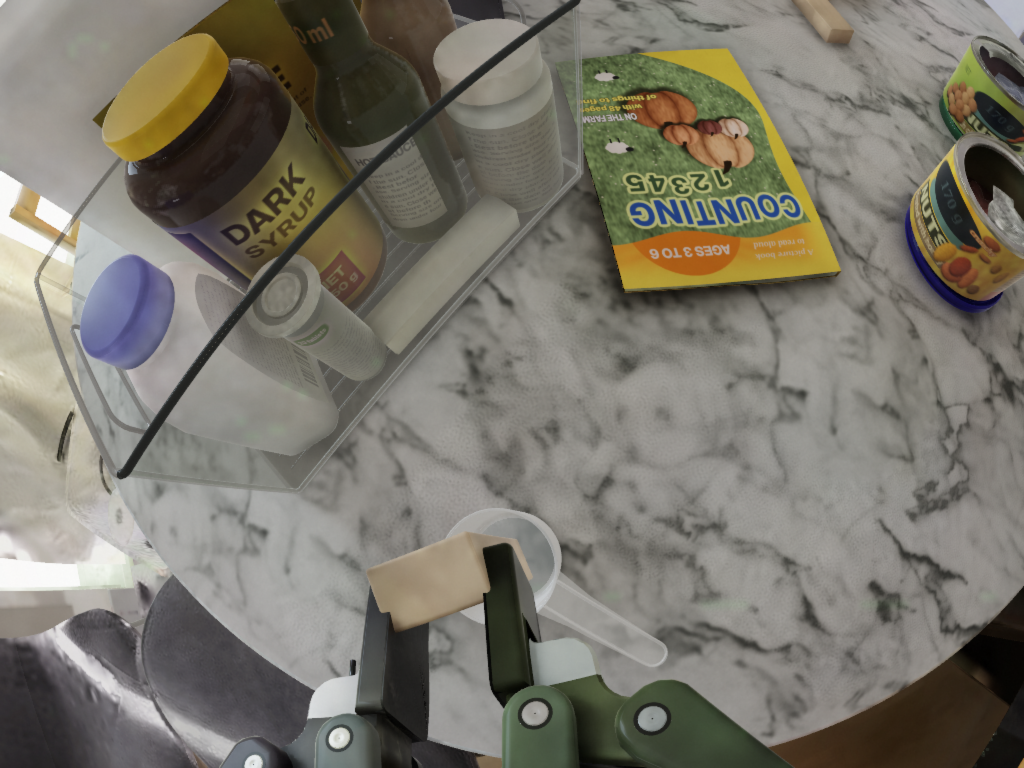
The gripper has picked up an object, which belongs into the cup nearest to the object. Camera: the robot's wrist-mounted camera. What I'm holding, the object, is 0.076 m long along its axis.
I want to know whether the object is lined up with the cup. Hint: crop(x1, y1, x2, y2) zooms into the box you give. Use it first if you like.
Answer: crop(400, 440, 620, 660)
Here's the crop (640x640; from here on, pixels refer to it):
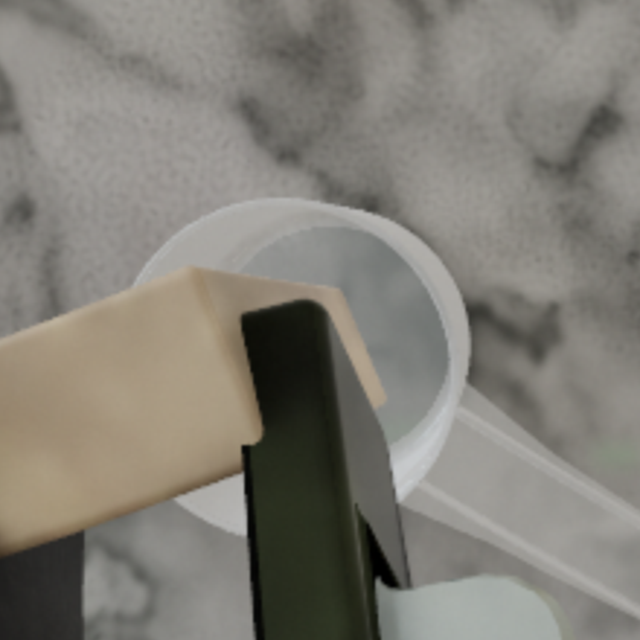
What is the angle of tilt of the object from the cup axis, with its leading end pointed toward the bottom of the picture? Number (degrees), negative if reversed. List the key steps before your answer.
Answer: Leading end at (270, 382)
50 mm back along its center line: (166, 403)
If it were straight, that would be at (167, 440)
The difference has a component of 36.8 px toward the top of the picture
At about 10.97 px/mm, that's 36.8 / 10.97 = 3.4 mm
Its back end leans asin(3.4 / 50) = 4° that way, so its leading end points toward the bottom of the picture
Answer: 4
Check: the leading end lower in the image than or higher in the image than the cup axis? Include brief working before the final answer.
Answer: Leading end at (270, 382), cup at (281, 372)
Gap along the axis ≈ 18.0 mm
Pushed straight in, it lands at (294, 367)
Its miss has a component of 4.8 px toward the top of the picture
Scale that way ≈ 7.36 px/mm
Offset = 4.8 / 7.36 = 0.7 mm
Answer: higher
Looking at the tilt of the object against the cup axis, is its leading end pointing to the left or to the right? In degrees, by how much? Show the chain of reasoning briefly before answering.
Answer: Leading end at (270, 382)
50 mm back along its center line: (166, 403)
If it were straight, that would be at (167, 440)
The difference has a component of 1.2 px to the left
At about 11.0 px/mm, that's 1.2 / 11.0 = 0.1 mm
Its back end leans asin(0.1 / 50) = 0° that way
Answer: 0°
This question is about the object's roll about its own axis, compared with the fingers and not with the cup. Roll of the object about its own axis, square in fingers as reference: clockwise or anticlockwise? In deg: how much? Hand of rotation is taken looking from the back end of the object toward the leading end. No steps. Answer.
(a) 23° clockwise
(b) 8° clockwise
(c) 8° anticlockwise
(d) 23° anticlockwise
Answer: c
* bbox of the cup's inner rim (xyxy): [120, 207, 450, 533]
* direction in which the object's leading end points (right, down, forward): [0.15, 0.32, 0.94]
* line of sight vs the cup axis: 12°
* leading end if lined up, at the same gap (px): (256, 386)
